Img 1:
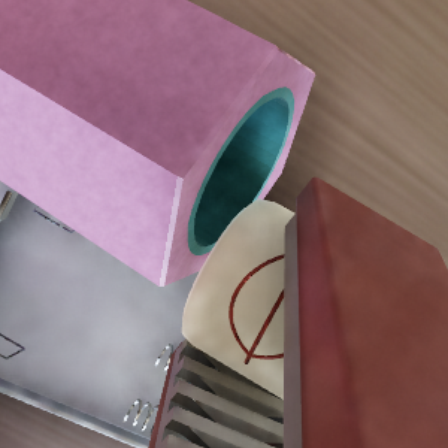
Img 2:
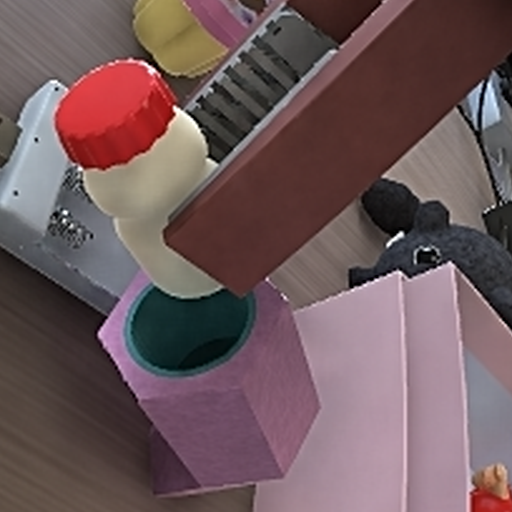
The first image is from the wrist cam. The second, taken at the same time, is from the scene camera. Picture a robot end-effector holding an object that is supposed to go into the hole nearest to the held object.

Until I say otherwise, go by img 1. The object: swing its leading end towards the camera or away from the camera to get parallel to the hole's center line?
Away
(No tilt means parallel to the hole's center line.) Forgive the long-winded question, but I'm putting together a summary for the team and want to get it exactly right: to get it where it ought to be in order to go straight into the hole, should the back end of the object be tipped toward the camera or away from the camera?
Toward
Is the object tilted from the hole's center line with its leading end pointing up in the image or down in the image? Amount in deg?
Down, 2 degrees
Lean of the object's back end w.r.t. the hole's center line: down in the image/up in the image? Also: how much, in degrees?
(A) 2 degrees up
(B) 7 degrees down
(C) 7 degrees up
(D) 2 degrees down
A
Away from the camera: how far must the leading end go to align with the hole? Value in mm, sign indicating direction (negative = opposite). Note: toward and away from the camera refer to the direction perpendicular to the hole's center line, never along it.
0.8
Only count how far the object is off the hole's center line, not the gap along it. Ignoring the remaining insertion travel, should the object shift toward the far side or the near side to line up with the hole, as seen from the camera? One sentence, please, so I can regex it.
It should shift toward the far side.
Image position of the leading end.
(218, 264)
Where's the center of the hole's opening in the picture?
(243, 175)
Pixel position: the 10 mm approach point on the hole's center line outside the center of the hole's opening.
(302, 209)
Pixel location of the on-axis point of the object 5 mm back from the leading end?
(248, 281)
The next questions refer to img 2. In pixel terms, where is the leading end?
(203, 255)
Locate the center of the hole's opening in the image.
(188, 318)
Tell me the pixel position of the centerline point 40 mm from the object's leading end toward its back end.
(114, 115)
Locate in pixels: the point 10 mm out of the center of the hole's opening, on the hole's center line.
(173, 288)
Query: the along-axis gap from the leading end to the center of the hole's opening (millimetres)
3.9 mm
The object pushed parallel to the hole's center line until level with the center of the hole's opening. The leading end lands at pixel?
(208, 266)
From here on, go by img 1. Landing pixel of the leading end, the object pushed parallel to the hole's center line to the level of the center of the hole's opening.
(196, 250)
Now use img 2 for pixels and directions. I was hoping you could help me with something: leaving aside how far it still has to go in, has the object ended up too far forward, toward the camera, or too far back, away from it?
back
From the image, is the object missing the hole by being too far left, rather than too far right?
No
